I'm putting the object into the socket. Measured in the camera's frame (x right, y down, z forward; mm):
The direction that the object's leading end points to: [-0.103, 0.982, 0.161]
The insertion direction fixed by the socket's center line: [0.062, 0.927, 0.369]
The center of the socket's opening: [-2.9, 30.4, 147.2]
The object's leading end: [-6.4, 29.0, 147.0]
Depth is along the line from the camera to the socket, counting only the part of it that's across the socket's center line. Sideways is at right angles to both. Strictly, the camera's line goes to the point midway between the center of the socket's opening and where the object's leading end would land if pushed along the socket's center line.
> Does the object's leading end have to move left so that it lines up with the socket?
No
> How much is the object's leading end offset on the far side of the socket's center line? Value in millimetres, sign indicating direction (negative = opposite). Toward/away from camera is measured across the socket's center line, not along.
+0.6
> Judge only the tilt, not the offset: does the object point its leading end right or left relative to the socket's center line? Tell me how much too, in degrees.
10 degrees left
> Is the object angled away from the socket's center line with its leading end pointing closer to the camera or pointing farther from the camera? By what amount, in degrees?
12 degrees closer
